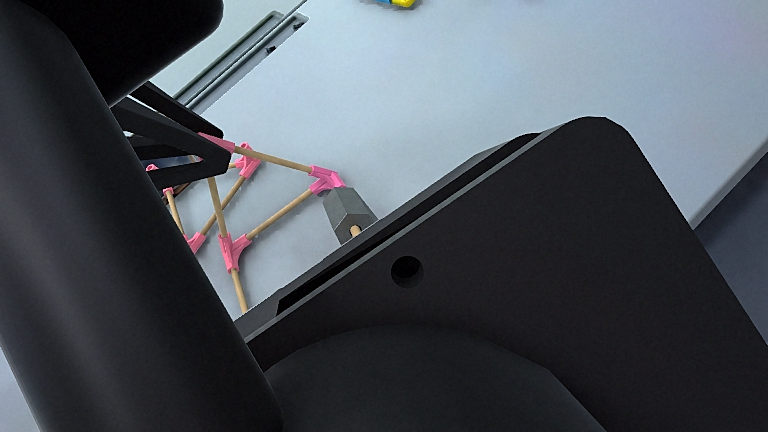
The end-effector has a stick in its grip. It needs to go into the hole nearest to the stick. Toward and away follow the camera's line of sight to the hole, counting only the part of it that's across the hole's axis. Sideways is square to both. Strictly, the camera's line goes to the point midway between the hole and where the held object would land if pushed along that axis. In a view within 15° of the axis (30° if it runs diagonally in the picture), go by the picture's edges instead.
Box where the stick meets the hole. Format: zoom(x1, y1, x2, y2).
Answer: zoom(280, 190, 380, 290)
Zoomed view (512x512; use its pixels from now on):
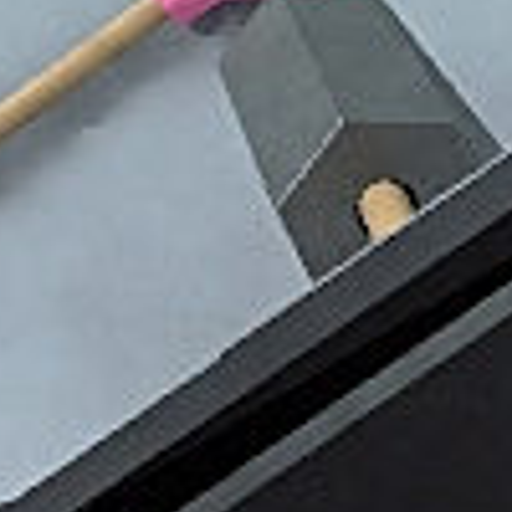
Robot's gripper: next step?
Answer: Tilt the stick's tail end 4° to the near side, pivoting on its leading end. Shift the stick 0.0029 m to the far side. Then push it straight in.
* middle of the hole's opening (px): [387, 210]
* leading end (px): [381, 200]
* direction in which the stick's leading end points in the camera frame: [-0.31, -0.49, 0.82]
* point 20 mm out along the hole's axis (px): [436, 310]
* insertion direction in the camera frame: [-0.29, -0.44, 0.85]
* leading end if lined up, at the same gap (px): [392, 221]
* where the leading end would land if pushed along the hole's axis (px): [376, 188]
